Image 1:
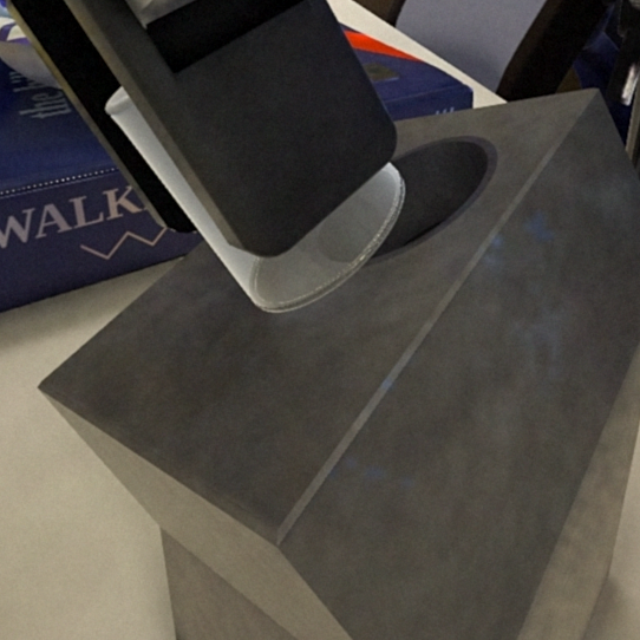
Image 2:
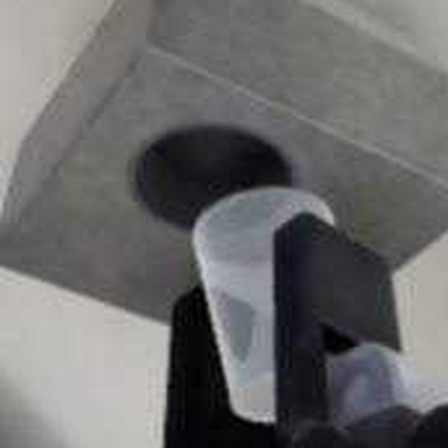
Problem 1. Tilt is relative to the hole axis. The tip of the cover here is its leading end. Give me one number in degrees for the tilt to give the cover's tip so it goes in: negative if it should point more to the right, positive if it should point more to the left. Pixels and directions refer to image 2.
-7°

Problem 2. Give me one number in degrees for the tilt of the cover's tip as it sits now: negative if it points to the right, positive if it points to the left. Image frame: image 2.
+7°

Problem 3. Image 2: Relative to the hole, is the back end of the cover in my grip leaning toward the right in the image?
Yes

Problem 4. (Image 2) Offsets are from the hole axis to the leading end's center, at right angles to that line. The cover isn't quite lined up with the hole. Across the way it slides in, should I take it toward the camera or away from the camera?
toward

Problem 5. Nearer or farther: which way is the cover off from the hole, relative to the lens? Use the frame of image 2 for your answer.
Farther

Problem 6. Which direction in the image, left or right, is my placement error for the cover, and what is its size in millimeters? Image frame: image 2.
Right, 9 mm

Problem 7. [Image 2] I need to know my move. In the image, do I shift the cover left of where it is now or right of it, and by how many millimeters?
Left of it, 9 mm

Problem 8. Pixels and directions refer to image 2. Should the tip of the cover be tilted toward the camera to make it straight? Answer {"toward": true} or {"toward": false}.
{"toward": false}

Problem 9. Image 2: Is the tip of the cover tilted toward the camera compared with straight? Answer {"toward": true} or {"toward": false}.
{"toward": true}
